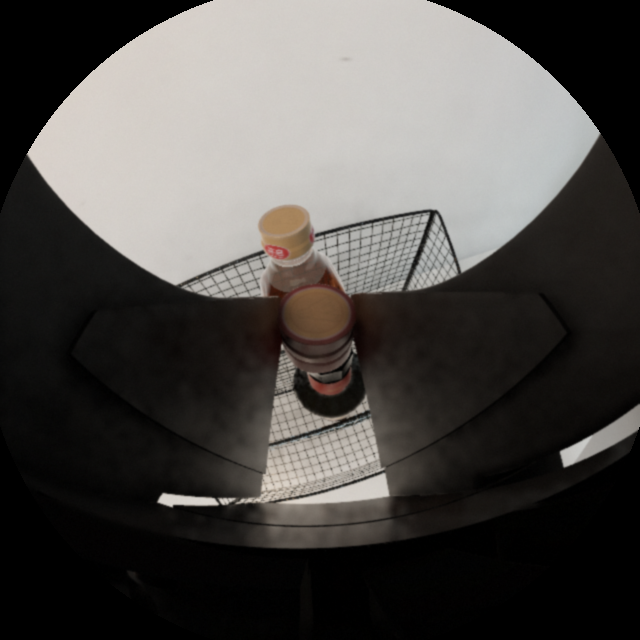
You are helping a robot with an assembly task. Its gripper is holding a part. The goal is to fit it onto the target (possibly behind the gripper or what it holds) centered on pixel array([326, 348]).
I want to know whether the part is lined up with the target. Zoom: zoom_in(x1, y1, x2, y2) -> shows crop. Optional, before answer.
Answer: zoom_in(260, 290, 370, 400)
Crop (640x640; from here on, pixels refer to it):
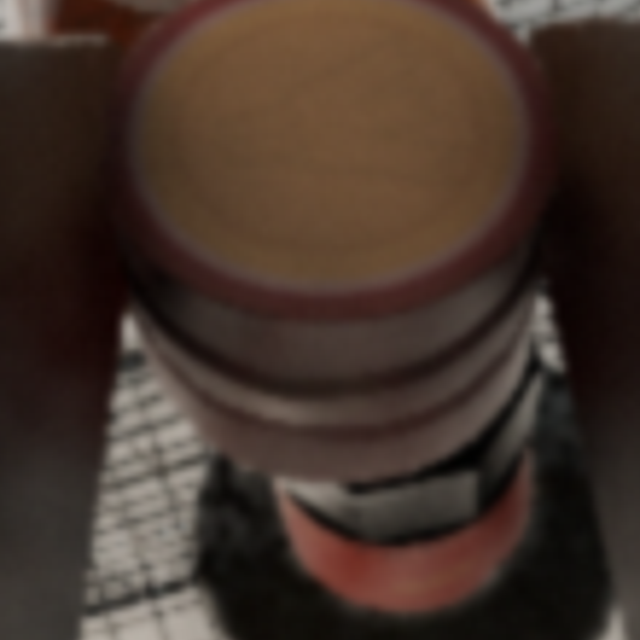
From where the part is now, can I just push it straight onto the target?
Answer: Not yet. Tilt the part's back end 5° to the left and 11° nearer to the camera, pivoting on its lower end. Shift the part 3.4 mm to the right and 1.0 mm nearer to the camera. Then guide it straight on.
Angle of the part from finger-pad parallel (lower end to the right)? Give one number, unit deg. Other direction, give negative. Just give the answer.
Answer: +1
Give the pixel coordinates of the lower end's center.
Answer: x=336, y=316
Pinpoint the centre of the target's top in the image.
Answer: x=384, y=341
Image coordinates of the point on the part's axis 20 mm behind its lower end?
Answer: x=328, y=162
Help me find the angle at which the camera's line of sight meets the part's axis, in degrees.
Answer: 32°
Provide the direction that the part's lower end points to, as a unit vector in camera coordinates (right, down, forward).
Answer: [0.02, 0.62, 0.78]
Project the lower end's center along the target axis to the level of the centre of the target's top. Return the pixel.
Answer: x=342, y=338
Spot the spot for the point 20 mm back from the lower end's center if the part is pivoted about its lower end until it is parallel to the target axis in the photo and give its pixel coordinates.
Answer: x=311, y=214
